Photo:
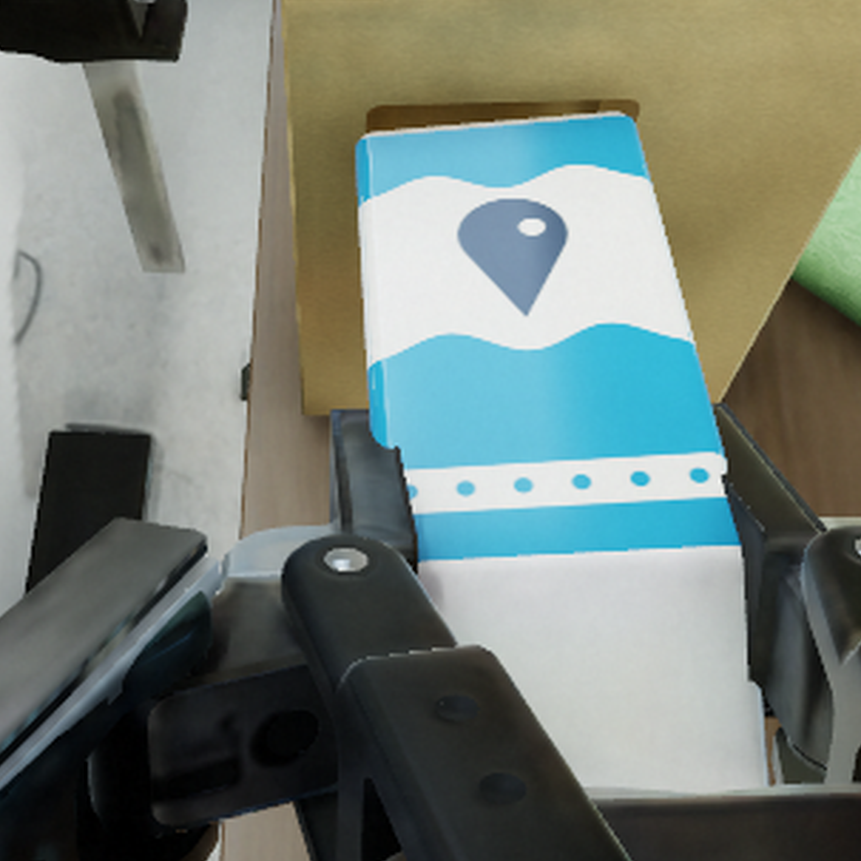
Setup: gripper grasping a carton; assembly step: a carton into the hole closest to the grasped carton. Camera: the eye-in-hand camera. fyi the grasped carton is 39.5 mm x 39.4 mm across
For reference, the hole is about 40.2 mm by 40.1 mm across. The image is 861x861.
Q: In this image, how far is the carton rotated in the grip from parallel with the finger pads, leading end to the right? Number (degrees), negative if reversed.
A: 1
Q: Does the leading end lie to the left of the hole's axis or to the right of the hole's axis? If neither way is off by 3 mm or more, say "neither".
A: neither
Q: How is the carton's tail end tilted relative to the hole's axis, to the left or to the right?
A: right
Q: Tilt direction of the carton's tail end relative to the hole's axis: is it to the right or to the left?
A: right
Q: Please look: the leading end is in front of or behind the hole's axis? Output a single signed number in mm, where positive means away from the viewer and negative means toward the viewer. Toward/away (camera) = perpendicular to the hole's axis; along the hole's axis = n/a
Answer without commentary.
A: -4.6
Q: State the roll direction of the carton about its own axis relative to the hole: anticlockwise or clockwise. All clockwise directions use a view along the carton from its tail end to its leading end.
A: anticlockwise
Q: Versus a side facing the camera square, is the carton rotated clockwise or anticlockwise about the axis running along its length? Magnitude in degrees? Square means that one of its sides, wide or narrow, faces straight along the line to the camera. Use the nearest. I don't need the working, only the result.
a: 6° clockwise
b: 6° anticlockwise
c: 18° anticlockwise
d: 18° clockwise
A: a
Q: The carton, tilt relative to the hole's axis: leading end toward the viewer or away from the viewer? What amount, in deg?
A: away, 15°
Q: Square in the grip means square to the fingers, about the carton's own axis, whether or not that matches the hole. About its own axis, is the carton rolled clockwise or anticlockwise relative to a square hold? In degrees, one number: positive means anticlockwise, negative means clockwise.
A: 6
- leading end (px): (492, 220)
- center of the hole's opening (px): (491, 185)
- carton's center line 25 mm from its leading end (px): (509, 337)
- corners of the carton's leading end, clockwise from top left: (355, 128), (629, 103), (613, 301), (374, 320)
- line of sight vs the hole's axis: 54°
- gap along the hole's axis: 9.8 mm
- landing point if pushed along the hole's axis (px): (487, 168)
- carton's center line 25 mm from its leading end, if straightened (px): (505, 364)
